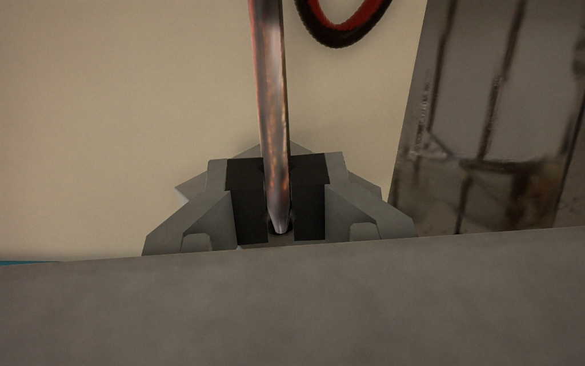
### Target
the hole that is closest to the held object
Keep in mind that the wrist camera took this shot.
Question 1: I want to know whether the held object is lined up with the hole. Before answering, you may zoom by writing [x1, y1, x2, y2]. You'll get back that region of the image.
[220, 150, 380, 310]
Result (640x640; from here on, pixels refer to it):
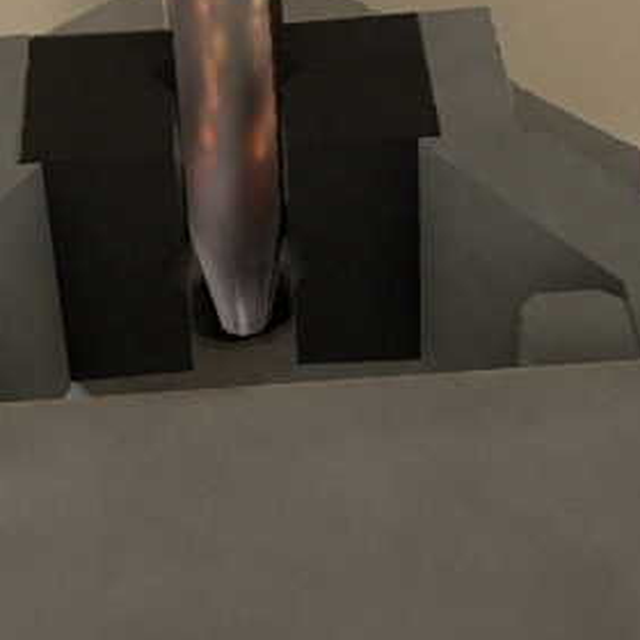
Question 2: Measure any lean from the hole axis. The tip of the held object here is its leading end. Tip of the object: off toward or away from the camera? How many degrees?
Toward, 3°
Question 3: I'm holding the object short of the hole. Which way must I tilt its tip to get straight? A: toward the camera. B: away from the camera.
B
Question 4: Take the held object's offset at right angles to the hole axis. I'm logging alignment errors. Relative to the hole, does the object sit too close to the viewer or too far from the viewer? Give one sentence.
It sits too close to the viewer.
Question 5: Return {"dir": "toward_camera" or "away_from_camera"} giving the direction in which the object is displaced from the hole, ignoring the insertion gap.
{"dir": "toward_camera"}
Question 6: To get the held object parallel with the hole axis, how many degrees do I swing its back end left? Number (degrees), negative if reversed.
9
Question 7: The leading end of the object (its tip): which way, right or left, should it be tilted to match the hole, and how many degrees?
Right, 9°
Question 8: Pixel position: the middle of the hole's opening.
(241,303)
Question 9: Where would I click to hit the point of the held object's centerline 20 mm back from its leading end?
(226,75)
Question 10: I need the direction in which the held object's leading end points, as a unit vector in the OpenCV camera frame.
[0.05, 0.88, 0.47]
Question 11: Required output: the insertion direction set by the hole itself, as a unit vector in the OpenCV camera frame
[0.20, 0.82, 0.54]
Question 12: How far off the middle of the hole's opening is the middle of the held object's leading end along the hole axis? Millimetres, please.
5.4 mm
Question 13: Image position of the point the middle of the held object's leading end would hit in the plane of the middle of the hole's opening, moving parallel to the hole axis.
(260,378)
